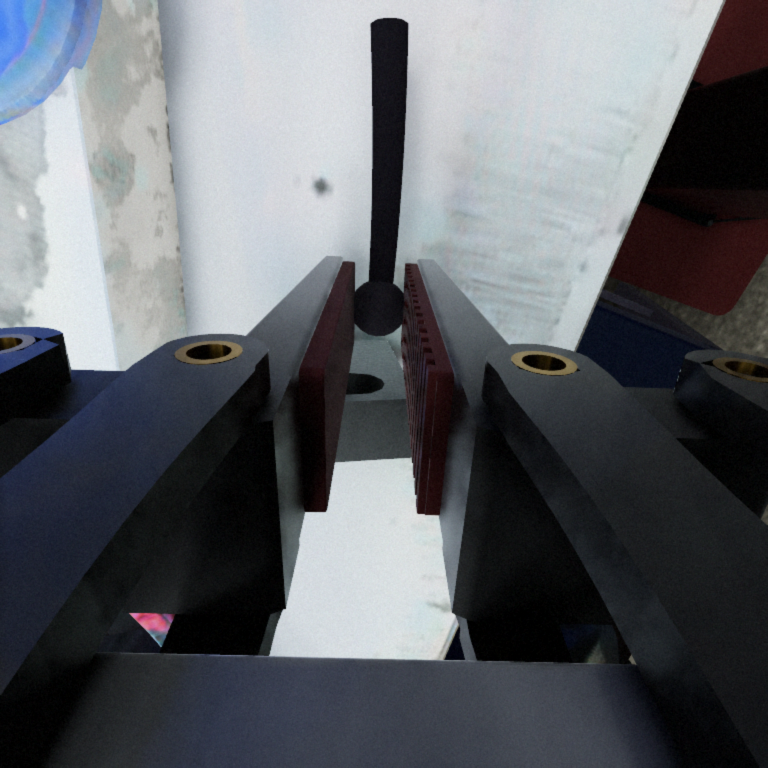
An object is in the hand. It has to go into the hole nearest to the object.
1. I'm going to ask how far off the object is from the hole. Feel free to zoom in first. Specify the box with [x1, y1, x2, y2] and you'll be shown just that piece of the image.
[200, 130, 540, 470]
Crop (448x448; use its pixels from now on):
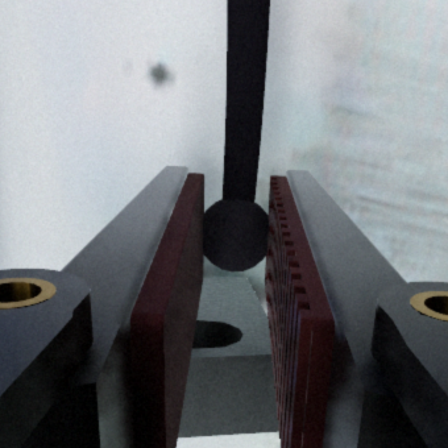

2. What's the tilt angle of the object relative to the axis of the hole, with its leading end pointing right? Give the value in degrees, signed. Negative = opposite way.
0
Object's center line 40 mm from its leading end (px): [240, 48]
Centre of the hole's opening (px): [196, 333]
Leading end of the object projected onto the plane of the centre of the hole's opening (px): [233, 337]
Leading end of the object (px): [234, 271]

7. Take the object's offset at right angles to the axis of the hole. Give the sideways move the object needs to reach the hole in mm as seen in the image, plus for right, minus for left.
-7.5 mm

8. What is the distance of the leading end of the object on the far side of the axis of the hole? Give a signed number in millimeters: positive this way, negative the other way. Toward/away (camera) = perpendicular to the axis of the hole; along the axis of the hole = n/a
-2.0

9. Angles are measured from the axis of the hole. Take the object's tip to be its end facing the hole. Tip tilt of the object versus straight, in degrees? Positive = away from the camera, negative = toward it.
-2°
